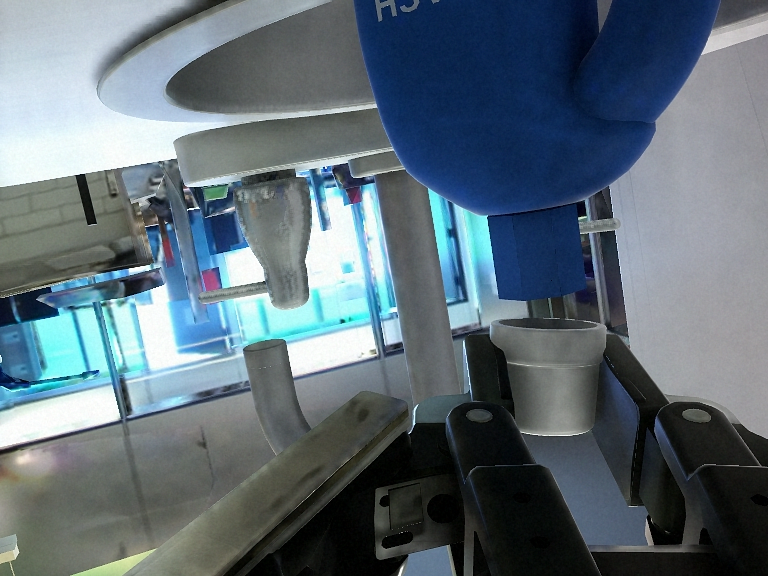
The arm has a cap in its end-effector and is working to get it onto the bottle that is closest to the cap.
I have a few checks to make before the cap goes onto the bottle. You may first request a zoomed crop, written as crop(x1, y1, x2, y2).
crop(440, 220, 690, 470)
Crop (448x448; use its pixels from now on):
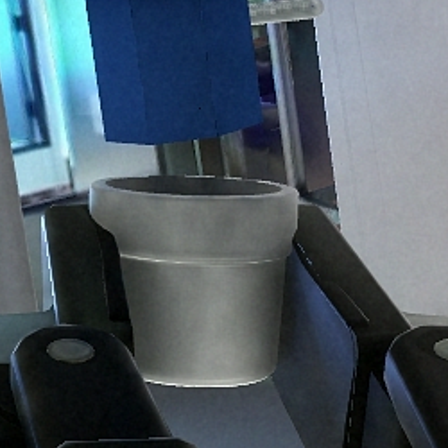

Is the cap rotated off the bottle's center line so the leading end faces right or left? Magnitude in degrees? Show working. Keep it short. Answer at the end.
Leading end at (192, 185)
20 mm back along its center line: (188, 343)
If it were straight, that would be at (214, 337)
The difference has a component of 26.3 px left
At about 8.08 px/mm, that's 26.3 / 8.08 = 3.3 mm
Its rear end leans asin(3.3 / 20) = 9° that way, so its leading end points right
Answer: 9° right

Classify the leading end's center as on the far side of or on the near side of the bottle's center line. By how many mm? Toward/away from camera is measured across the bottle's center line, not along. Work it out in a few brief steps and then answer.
Leading end at (192, 185), bottle at (183, 126)
Gap along the axis ≈ 7.5 mm
Pushed straight on, it lands at (183, 126)
Its miss has a component of 0.1 px to the near side
Scale that way ≈ 1.48 px/mm
Offset = 0.1 / 1.48 = 0.1 mm
Answer: 0.1 mm to the near side

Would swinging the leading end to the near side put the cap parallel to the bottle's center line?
yes

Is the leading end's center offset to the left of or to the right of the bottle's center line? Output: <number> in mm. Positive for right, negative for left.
0.0
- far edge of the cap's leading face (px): (188, 175)
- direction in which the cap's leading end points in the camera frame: [0.01, -1.00, -0.06]
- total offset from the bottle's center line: 0.1 mm
